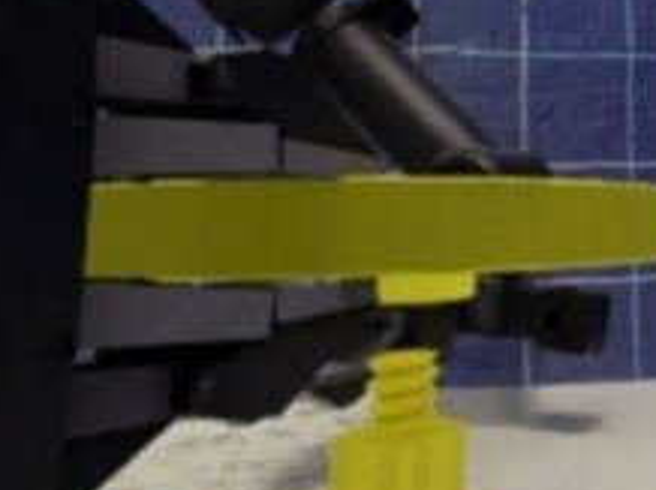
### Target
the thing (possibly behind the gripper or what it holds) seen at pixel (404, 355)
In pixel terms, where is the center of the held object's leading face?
(412, 298)

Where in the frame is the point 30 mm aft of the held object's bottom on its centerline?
(414, 210)

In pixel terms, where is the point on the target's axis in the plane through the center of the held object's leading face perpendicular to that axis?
(406, 300)

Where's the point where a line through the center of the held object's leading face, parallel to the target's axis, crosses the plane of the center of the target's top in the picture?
(410, 351)

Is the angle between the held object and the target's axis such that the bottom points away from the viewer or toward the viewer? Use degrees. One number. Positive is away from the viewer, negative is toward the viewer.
0

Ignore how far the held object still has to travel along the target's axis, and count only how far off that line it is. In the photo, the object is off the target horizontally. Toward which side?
The right side

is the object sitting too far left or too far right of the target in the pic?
too far right

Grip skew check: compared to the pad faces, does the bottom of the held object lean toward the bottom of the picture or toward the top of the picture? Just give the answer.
down

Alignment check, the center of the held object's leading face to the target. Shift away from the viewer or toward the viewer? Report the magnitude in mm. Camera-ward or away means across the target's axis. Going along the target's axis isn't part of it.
Hard to tell from this view: probably between 15.0 mm toward and 10.0 mm away. I'd look again from closer, or from another side.
